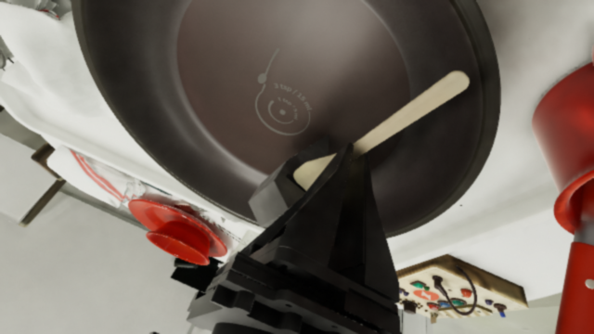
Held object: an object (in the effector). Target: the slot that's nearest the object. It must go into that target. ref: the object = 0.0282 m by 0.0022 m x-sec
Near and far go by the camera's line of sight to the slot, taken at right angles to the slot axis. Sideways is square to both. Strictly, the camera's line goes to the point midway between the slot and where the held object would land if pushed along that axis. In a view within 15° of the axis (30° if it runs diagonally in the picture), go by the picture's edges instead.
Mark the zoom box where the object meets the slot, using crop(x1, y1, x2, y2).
crop(240, 60, 410, 230)
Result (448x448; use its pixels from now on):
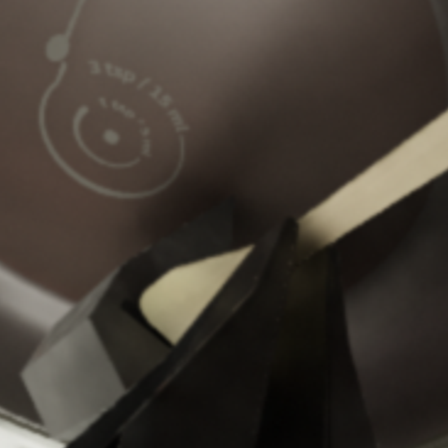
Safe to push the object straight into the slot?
Not yet. Turn the object 4 deg anticlockwise, as seen from its tail end. Then slide it straight in.
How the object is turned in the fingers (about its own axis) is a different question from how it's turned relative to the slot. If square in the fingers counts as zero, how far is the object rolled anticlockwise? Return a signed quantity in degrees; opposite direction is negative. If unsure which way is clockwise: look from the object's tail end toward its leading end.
-12
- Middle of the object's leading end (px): (164, 333)
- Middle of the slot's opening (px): (160, 333)
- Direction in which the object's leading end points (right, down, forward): [-0.52, 0.43, 0.74]
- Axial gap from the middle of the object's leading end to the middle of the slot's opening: 0.9 mm
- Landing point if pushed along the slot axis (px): (162, 334)
